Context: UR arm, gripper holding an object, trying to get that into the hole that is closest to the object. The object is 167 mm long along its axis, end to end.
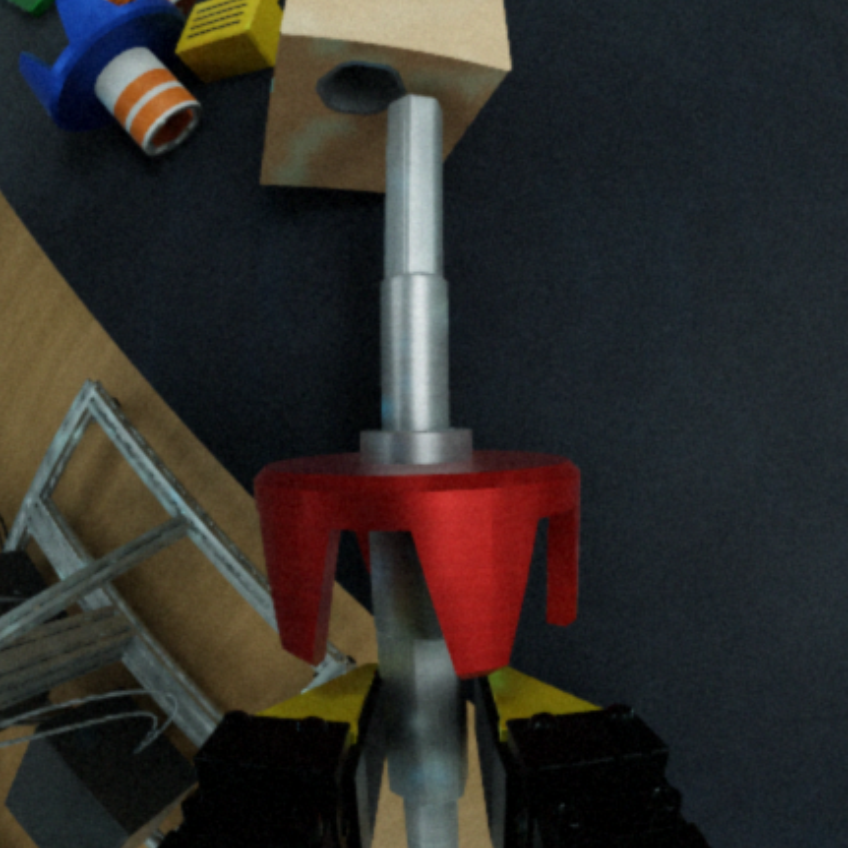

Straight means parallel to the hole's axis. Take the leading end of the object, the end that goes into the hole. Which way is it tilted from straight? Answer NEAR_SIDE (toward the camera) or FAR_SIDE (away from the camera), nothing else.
NEAR_SIDE
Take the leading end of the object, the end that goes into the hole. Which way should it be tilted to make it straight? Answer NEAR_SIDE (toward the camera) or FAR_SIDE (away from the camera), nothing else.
FAR_SIDE
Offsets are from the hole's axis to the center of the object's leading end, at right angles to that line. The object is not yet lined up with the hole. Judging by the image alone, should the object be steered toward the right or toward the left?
Toward the left
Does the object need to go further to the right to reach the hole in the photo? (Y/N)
N
